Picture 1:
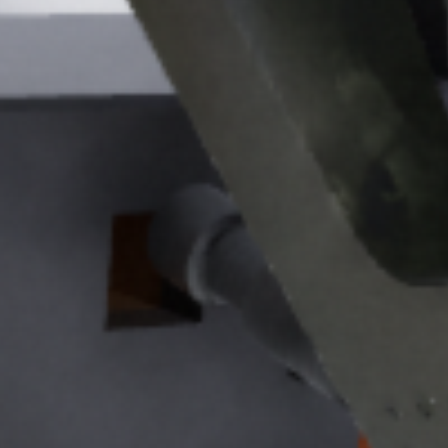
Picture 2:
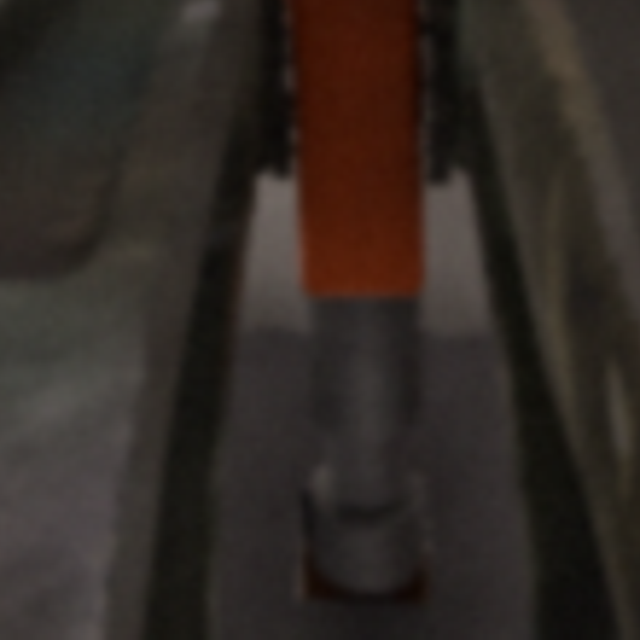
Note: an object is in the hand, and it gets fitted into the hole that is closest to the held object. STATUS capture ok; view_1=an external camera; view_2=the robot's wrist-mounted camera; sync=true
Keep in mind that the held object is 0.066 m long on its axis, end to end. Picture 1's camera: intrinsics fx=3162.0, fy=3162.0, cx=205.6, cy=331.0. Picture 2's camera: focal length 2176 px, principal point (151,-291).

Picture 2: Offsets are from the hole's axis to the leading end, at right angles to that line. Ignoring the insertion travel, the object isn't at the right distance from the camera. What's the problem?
It's too close to the camera.

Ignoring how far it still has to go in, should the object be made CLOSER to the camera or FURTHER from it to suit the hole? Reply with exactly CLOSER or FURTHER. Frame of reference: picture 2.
FURTHER

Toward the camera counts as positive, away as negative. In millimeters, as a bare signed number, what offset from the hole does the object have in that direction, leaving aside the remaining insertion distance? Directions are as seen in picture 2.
4.1

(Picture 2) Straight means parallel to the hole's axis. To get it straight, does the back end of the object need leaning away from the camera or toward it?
Toward the camera

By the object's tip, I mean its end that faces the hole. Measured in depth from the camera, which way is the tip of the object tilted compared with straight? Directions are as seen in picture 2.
Toward the camera
